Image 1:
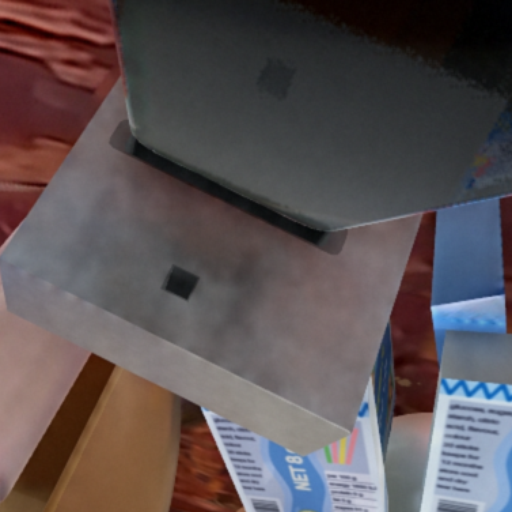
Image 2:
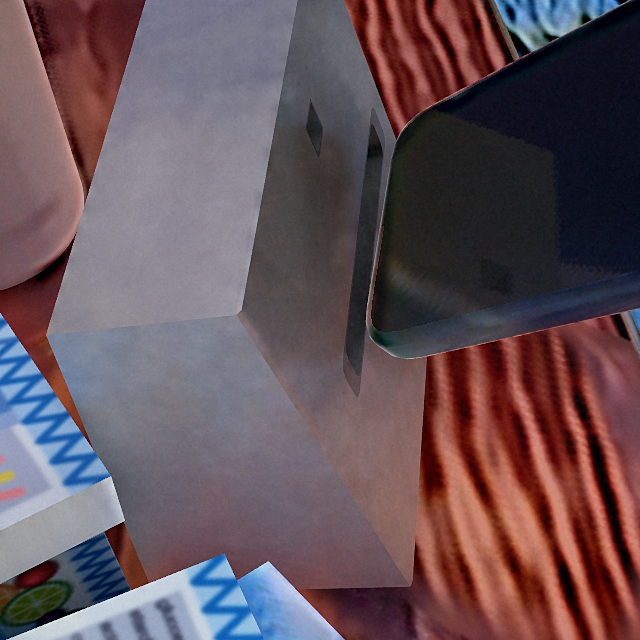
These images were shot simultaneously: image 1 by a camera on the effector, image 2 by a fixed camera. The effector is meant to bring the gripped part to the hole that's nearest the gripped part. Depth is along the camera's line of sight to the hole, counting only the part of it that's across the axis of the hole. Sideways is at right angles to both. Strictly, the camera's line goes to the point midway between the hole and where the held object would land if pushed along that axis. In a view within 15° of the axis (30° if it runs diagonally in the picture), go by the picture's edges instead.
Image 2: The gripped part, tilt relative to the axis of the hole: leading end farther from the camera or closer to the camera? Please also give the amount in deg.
Farther, 22°
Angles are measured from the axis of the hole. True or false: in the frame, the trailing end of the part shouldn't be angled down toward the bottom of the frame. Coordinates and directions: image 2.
False
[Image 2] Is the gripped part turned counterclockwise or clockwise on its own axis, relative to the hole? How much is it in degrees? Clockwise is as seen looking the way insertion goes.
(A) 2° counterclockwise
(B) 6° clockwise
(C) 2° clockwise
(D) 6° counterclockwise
A
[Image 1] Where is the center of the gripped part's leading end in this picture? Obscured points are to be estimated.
(234, 176)
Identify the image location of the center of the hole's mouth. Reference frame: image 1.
(229, 186)
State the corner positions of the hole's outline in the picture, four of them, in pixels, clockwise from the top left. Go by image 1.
(136, 125), (335, 222), (324, 249), (121, 149)
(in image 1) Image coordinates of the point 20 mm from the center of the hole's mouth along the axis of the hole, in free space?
(248, 144)
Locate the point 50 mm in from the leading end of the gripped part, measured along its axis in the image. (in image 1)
(272, 130)
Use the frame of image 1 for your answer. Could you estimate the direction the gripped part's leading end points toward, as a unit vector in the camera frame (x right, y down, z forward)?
[-0.06, -0.05, 1.00]
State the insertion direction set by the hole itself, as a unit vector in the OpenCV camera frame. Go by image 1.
[-0.17, 0.37, 0.92]
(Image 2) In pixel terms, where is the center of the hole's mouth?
(365, 242)
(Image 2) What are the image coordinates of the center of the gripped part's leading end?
(388, 239)
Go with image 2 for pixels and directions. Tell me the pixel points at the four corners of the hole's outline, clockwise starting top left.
(371, 119), (383, 149), (359, 380), (344, 352)
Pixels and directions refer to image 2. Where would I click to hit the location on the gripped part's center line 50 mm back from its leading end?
(579, 163)
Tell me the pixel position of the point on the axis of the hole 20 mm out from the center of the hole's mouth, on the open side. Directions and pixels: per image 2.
(452, 231)
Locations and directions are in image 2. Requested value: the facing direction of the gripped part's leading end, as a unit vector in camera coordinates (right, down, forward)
[-0.72, 0.25, 0.65]
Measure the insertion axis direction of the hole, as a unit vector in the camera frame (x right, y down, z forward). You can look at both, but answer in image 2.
[-0.94, 0.10, 0.32]
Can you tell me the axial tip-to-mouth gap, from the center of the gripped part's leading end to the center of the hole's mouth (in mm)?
5.3 mm
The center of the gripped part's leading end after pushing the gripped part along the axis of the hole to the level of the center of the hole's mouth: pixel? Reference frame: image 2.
(365, 242)
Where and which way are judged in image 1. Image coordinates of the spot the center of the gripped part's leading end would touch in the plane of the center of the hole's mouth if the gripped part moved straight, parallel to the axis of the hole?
(229, 186)
